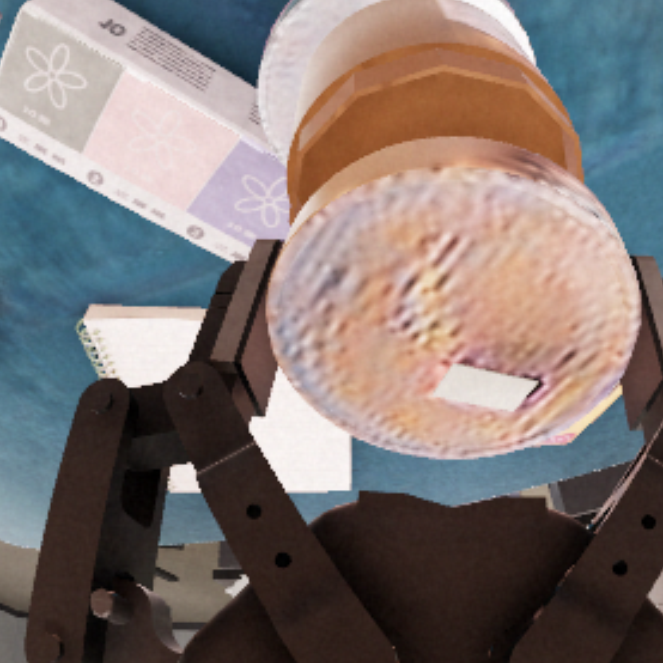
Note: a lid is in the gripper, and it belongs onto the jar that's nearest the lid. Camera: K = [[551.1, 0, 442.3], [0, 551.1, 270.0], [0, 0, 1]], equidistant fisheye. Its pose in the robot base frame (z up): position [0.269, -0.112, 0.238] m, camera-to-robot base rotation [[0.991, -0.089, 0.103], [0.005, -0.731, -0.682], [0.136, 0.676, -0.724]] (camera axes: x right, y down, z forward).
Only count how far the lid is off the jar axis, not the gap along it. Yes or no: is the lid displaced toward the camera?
No

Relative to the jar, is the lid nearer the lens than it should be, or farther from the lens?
Farther

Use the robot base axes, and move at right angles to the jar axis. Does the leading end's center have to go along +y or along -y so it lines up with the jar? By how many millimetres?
+y, 12.5 mm

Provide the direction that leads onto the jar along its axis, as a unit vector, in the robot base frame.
[0.00, 0.00, -1.00]

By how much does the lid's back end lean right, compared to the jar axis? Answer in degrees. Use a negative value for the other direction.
-6.8

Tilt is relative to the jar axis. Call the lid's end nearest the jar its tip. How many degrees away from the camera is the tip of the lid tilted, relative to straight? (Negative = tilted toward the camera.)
10.7°

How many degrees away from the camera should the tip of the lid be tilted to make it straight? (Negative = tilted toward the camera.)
-10.7°

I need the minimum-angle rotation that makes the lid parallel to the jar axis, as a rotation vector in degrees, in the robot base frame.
[9, 9, 0]

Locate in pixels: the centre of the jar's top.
(441, 209)

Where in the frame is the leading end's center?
(453, 303)

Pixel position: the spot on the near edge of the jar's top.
(411, 69)

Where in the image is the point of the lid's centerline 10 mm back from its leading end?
(453, 330)

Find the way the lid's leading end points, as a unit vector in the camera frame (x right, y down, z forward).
[0.01, -0.56, 0.83]

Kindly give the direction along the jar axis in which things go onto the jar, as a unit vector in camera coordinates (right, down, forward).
[-0.14, -0.68, 0.72]

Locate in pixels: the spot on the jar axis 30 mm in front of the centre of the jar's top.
(460, 294)

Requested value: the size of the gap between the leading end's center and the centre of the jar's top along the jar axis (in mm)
20.7 mm

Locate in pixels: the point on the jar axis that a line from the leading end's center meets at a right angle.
(454, 264)
